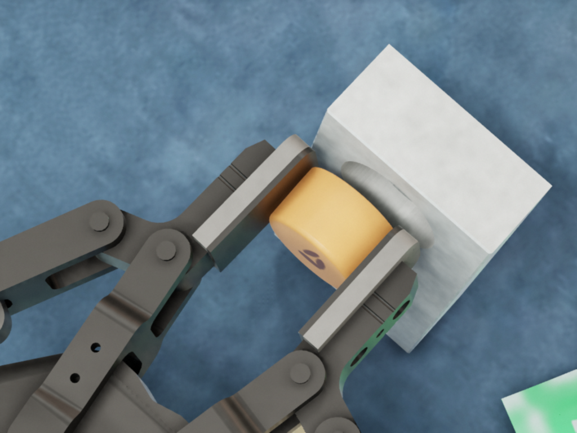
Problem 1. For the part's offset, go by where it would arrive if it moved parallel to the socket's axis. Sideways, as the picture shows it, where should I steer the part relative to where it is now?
Further right
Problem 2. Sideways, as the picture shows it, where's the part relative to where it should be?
Too far left
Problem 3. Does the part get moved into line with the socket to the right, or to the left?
right
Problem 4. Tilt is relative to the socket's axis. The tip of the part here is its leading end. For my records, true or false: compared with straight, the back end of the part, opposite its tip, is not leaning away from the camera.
False
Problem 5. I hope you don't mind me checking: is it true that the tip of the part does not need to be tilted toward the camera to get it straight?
Yes
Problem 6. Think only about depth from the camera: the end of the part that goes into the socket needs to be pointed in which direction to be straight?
Away from the camera
